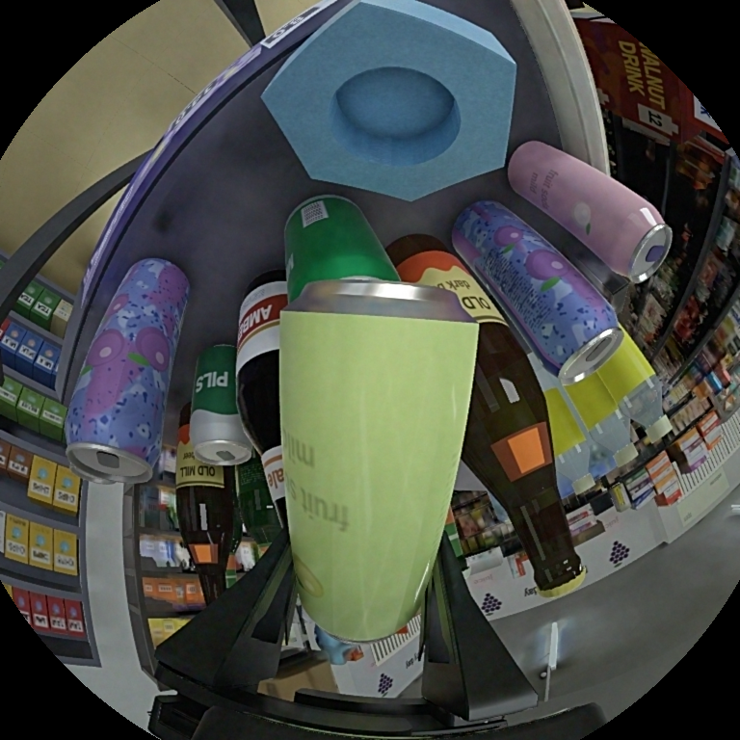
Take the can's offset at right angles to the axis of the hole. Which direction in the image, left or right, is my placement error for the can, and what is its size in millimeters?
Left, 1.0 mm
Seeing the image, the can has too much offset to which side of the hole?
The left
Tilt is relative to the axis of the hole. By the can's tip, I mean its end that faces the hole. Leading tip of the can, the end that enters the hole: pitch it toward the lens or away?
Away
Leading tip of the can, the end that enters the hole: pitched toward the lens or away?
Toward the lens
